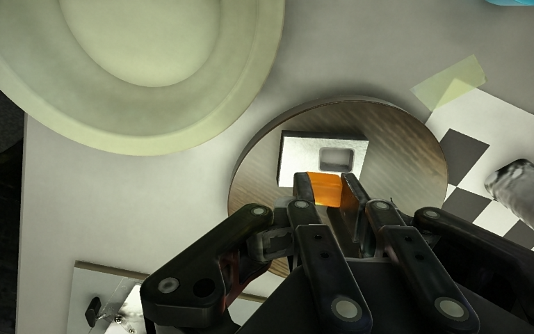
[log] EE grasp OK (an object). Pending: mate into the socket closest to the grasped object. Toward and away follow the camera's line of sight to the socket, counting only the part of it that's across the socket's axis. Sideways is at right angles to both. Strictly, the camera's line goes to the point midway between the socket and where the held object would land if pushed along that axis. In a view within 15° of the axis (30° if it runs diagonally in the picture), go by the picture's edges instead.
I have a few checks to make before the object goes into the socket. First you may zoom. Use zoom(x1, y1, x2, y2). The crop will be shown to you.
zoom(240, 90, 380, 230)
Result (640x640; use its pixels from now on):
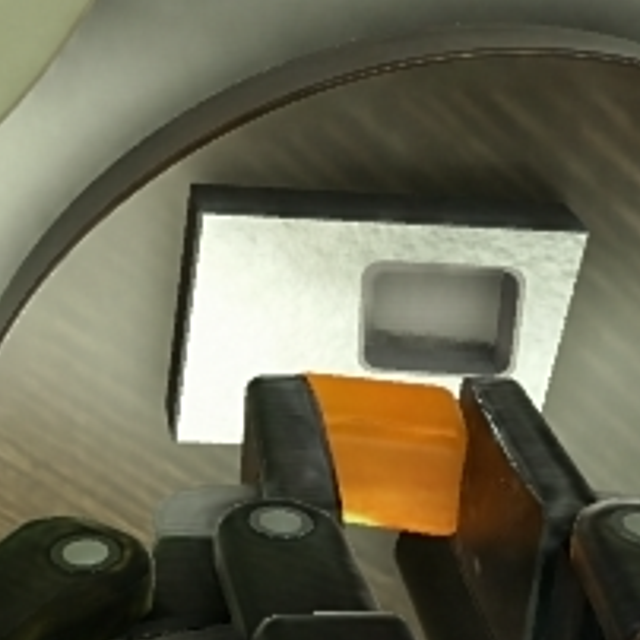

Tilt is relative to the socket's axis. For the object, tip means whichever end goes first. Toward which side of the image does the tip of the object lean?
Right

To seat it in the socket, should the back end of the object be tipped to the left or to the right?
right

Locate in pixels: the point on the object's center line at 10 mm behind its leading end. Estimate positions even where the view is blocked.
[374, 471]

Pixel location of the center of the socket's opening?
[440, 322]

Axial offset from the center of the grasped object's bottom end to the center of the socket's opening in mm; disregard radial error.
28 mm

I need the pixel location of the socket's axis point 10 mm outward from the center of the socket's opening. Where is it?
[459, 355]

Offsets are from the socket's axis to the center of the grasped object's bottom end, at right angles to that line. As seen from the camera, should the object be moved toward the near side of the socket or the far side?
far

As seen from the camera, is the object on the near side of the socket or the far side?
near

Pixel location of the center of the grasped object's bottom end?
[369, 425]

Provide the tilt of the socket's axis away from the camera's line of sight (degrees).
32°

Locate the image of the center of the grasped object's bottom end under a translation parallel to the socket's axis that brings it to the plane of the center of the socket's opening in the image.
[326, 325]

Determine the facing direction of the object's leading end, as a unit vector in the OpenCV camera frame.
[0.09, -0.52, 0.85]

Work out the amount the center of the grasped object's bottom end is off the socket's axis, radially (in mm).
17 mm
